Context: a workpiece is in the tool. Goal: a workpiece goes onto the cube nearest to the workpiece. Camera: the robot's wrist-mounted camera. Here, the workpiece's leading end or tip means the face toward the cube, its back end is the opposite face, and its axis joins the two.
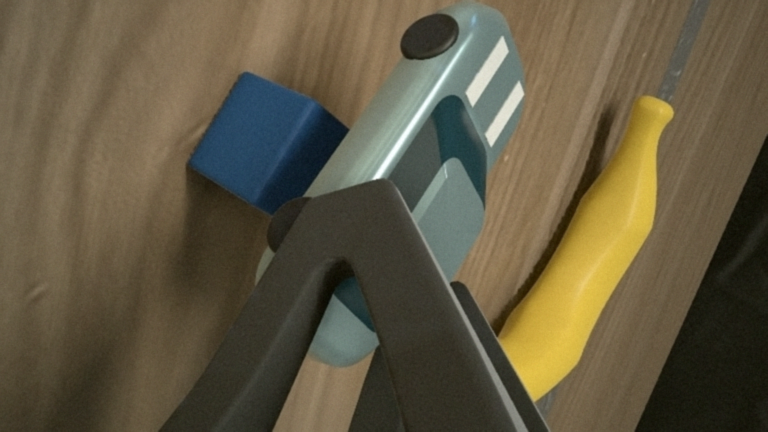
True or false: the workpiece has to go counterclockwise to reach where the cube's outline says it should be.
True.
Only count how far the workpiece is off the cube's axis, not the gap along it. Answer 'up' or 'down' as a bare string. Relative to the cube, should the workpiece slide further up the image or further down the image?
down
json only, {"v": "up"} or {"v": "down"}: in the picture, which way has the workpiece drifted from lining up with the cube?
{"v": "up"}
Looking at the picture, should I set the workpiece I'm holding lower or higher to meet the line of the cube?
lower
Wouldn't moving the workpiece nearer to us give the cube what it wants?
No
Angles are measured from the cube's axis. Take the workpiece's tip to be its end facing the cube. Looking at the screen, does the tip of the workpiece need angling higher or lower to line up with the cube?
Higher
